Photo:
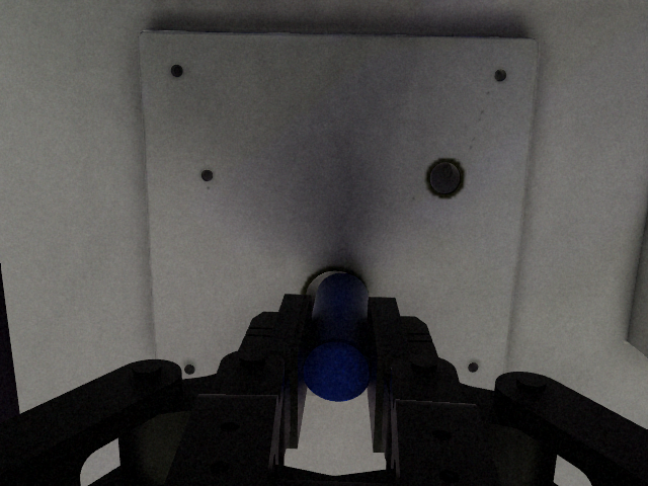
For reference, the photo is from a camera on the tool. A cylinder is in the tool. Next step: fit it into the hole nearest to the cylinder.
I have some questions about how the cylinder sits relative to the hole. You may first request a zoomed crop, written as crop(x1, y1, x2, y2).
crop(220, 210, 420, 410)
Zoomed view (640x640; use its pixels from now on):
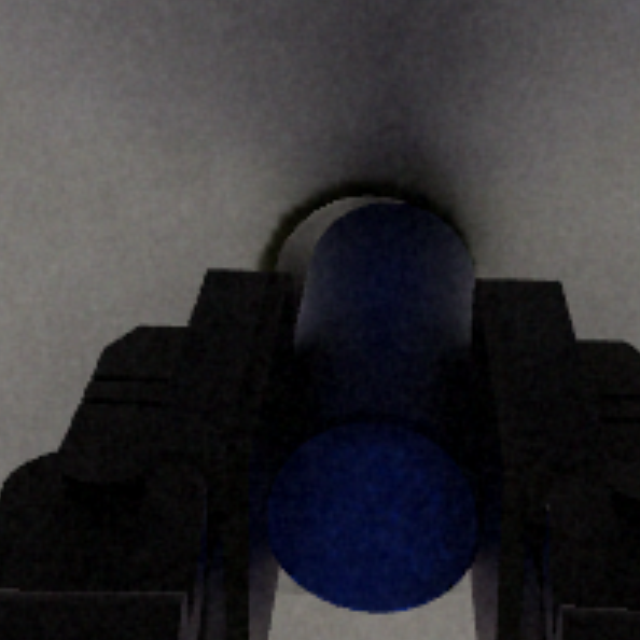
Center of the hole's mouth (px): (366, 285)
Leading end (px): (391, 280)
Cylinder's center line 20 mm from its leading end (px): (385, 360)
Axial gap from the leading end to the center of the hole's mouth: 3 mm
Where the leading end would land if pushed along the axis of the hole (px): (389, 267)
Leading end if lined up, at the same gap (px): (368, 298)

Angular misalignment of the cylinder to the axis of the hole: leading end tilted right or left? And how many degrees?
5 degrees right

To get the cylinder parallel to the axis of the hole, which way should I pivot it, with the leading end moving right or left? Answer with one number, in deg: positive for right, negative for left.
-5

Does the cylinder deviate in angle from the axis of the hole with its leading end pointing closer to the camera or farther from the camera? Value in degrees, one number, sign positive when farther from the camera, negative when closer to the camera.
2

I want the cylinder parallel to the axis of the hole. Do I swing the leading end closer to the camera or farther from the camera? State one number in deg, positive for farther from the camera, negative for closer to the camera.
-2

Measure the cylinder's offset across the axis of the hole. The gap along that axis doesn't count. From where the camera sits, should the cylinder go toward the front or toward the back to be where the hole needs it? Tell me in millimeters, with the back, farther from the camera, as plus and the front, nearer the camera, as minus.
+1 mm
